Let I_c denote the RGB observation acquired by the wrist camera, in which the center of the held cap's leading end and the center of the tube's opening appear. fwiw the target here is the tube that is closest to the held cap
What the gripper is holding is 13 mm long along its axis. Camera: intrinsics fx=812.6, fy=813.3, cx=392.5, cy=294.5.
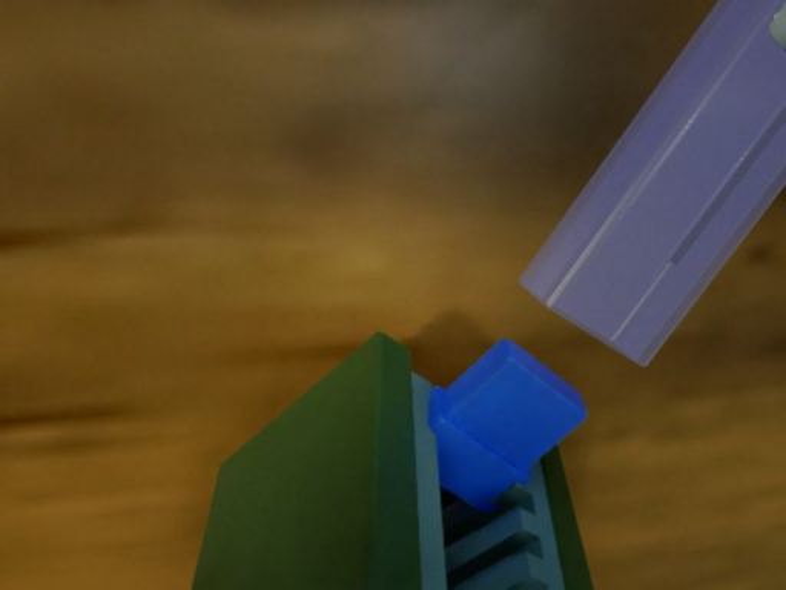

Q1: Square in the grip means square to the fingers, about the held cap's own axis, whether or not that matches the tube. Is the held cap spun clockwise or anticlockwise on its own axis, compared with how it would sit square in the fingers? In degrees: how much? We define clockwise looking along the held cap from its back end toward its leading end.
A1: 7° anticlockwise
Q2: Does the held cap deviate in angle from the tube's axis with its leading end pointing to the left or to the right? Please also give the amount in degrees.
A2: 11° right
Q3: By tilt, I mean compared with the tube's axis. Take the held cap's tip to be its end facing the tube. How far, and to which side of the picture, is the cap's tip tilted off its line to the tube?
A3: 11° to the right
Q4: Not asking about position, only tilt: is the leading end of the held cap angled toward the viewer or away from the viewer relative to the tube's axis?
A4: toward
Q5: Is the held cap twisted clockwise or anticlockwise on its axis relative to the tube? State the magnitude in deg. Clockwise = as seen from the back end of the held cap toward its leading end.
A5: 8° anticlockwise
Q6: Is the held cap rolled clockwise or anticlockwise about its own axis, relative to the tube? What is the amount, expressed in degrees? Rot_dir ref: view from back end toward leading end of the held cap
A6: 8° anticlockwise
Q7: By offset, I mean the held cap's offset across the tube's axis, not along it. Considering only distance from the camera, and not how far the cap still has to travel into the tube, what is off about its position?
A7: It is too far from the camera
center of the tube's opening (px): [581, 324]
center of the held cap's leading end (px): [547, 375]
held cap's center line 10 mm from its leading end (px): [462, 451]
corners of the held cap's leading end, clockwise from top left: [502, 332], [581, 392], [592, 418], [510, 357]
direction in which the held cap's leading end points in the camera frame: [0.65, -0.67, -0.35]
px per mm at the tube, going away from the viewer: 1.1
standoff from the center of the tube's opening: 5.4 mm
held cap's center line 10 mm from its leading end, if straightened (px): [475, 472]
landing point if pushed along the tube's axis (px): [587, 321]
